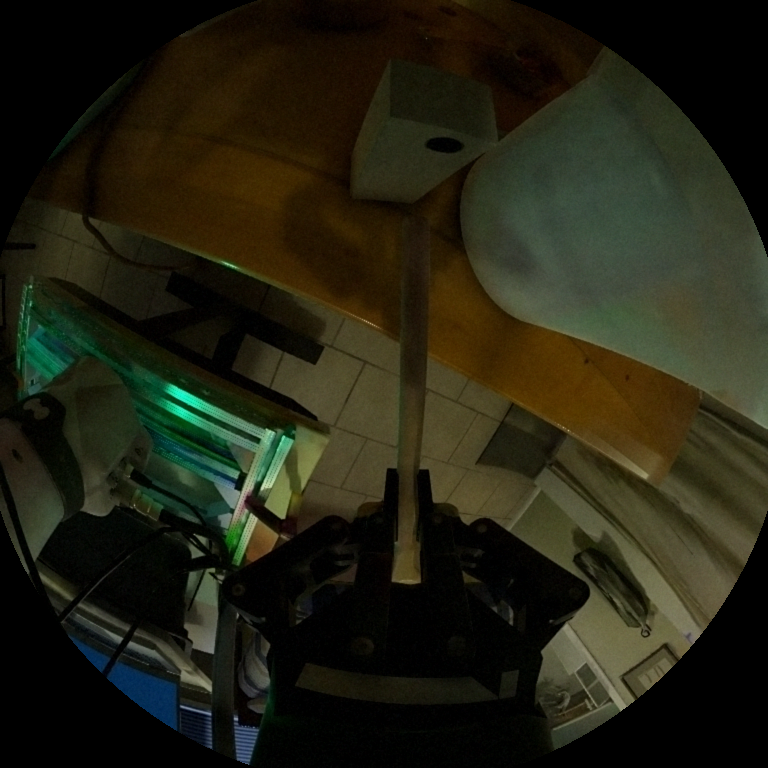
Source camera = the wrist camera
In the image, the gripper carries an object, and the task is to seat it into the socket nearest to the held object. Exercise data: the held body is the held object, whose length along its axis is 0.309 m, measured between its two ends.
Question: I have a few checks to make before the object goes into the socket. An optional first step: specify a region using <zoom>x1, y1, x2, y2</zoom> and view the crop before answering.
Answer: <zoom>300, 120, 520, 340</zoom>
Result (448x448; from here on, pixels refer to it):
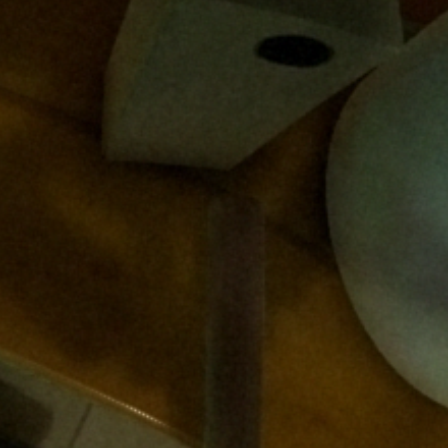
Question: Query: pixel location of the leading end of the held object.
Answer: (236, 196)
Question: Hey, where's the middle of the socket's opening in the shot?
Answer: (294, 52)
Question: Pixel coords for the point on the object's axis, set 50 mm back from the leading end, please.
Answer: (235, 426)
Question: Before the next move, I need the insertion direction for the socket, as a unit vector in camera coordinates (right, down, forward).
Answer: [0.01, -0.95, -0.33]
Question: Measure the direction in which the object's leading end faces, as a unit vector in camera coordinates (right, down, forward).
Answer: [0.00, -0.95, -0.32]
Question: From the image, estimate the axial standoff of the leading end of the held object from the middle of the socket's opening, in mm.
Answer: 31.5 mm
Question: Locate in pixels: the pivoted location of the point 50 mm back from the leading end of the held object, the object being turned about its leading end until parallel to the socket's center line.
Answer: (231, 426)
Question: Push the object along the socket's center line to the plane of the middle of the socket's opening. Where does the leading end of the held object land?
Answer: (236, 69)
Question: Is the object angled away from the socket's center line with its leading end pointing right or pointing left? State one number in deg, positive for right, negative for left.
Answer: -1
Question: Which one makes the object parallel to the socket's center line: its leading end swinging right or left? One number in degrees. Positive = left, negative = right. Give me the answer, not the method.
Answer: -1
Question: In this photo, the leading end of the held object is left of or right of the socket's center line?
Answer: left
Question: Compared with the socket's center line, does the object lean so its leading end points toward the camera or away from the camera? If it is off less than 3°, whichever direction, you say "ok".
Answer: ok
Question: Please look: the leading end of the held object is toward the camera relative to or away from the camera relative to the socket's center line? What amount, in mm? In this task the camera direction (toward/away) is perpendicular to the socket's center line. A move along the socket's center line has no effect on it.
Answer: away, 9.1 mm
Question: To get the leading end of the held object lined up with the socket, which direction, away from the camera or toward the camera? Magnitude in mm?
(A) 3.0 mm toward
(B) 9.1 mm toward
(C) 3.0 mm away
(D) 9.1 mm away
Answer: B
